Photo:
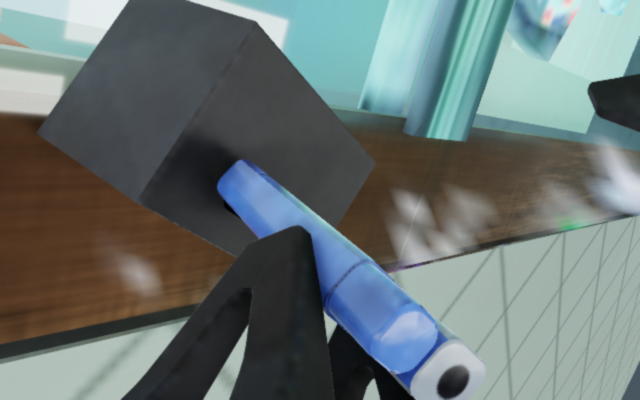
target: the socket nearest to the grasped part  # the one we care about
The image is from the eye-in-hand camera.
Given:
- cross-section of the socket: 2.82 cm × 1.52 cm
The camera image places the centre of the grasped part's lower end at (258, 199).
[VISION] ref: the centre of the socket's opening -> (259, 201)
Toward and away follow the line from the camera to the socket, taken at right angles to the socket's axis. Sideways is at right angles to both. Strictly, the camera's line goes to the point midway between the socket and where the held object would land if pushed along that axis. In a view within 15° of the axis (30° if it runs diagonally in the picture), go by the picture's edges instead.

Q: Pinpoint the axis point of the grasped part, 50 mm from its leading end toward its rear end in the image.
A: (340, 276)
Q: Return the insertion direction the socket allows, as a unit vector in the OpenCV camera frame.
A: [-0.72, -0.37, 0.58]
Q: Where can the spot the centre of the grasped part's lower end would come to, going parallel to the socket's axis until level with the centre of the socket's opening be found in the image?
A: (231, 183)
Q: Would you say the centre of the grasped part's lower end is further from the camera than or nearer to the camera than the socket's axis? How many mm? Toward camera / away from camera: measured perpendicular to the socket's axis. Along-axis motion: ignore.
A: Nearer, 14.3 mm
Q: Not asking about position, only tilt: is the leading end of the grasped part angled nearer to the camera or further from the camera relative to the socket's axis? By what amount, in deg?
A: Further, 23.4°
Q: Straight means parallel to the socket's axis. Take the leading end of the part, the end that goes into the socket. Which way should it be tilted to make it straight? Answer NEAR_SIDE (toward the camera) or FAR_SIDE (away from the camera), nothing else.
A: NEAR_SIDE
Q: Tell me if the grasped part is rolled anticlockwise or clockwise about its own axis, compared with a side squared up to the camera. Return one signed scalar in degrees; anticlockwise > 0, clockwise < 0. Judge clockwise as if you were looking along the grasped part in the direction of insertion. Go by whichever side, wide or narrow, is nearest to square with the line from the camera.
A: 0.9
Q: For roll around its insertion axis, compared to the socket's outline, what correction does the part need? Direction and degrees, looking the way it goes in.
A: Counterclockwise 6.1°
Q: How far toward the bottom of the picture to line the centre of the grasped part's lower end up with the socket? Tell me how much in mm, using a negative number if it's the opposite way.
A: 0.3
